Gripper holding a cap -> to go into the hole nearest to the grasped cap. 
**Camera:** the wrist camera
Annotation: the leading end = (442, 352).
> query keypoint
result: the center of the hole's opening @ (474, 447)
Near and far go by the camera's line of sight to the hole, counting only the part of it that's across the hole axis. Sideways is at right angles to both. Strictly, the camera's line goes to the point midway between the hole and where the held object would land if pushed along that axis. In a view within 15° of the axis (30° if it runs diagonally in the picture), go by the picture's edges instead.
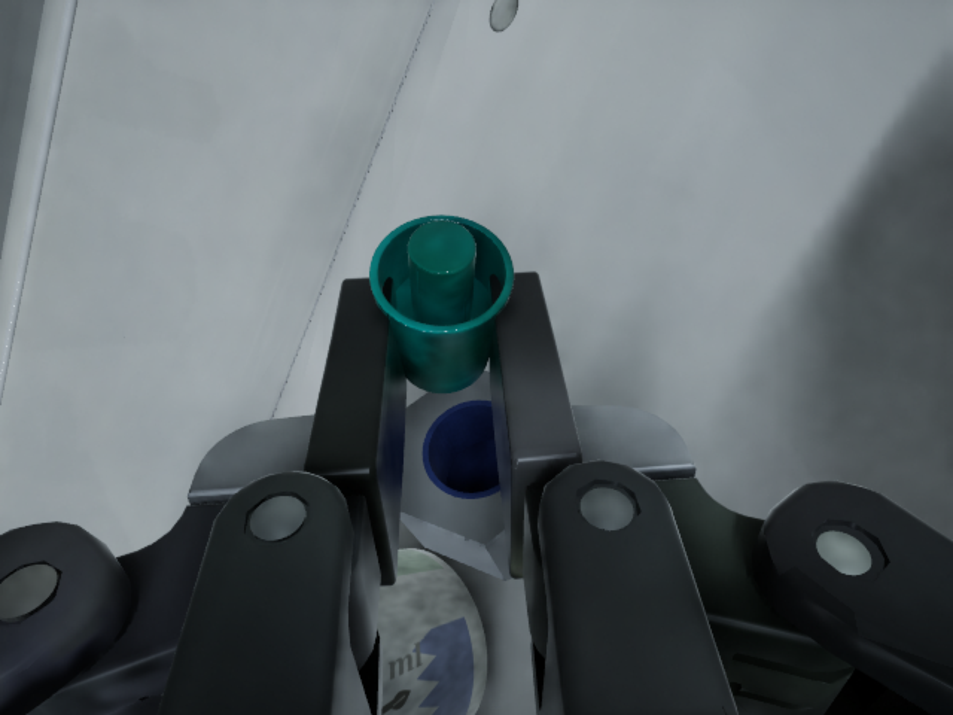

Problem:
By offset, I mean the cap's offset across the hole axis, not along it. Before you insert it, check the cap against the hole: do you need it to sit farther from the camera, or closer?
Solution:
Closer
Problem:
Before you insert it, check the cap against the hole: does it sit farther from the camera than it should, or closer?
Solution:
Farther
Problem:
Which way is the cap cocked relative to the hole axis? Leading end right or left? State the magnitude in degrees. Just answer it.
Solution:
Left, 10°
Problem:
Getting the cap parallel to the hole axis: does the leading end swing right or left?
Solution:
Right
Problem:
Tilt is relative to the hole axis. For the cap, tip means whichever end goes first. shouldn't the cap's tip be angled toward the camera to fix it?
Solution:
yes
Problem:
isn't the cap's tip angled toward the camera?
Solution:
no
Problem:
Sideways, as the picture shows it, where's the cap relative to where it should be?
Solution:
Too far right
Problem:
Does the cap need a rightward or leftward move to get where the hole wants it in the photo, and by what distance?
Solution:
Leftward, 2 mm
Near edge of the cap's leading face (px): (458, 392)
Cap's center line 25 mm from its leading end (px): (442, 259)
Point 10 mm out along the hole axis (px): (464, 424)
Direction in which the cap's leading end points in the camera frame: [-0.04, 0.47, 0.88]
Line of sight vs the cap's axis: 28°
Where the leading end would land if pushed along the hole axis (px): (475, 430)
